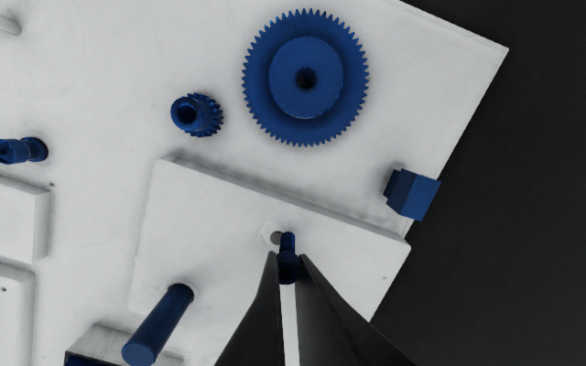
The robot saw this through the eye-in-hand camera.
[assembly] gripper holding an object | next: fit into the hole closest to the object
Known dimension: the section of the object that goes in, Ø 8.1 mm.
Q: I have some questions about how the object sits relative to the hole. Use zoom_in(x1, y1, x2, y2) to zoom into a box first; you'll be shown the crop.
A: zoom_in(230, 190, 330, 290)
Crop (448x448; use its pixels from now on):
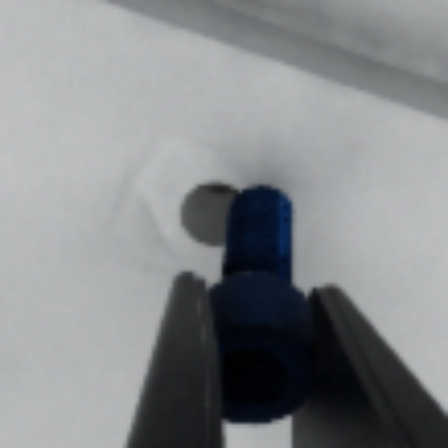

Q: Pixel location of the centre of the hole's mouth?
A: (215, 215)

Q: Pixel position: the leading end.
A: (261, 210)

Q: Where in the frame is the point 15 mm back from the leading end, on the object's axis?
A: (256, 288)

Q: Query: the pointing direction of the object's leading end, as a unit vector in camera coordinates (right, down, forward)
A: [0.01, -0.33, 0.94]

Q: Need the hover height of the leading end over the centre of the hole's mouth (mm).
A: 1.7

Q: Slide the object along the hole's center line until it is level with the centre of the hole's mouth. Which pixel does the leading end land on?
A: (261, 203)

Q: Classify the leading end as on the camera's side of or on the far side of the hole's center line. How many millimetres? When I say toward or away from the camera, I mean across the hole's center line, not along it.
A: 2.4 mm to the camera's side

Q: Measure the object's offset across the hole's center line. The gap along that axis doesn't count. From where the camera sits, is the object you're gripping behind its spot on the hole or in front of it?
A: In front

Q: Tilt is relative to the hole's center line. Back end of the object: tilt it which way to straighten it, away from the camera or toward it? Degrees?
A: Toward the camera, 4°
